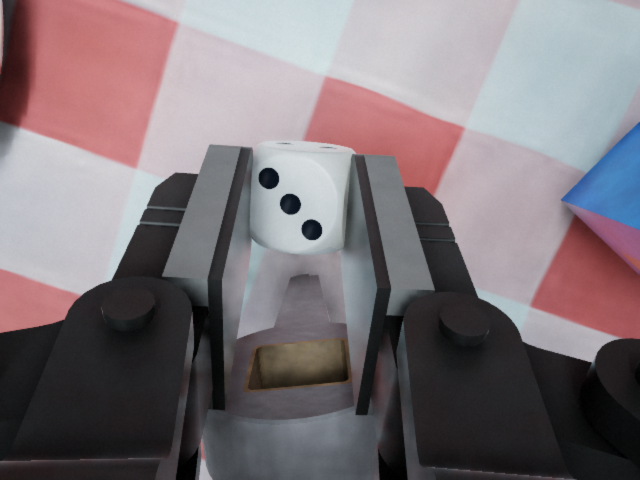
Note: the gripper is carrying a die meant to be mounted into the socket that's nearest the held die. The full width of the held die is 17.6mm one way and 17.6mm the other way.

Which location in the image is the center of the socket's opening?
(299, 362)

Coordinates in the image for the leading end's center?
(300, 242)

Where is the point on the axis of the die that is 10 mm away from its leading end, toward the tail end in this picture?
(303, 188)

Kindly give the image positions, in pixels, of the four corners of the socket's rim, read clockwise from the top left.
(256, 347), (344, 338), (349, 381), (246, 390)

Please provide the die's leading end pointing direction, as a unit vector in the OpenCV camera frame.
[-0.07, 0.96, 0.26]

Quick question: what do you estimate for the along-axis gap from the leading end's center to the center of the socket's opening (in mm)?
24

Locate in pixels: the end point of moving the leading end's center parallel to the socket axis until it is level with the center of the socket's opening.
(312, 361)

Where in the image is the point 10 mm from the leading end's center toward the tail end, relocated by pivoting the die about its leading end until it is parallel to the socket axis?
(294, 188)

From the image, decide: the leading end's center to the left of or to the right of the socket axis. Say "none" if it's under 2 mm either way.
Right

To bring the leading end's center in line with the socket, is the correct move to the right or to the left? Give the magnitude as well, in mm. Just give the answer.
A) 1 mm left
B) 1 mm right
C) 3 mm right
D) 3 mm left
D

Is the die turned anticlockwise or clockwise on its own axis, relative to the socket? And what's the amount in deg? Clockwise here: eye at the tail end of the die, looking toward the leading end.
13° clockwise

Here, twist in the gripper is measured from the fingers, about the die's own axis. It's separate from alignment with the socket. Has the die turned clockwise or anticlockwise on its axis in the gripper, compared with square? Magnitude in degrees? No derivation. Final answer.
15° clockwise

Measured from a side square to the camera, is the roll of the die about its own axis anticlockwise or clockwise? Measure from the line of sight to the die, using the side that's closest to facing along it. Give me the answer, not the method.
Clockwise

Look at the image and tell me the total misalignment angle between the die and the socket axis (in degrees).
10
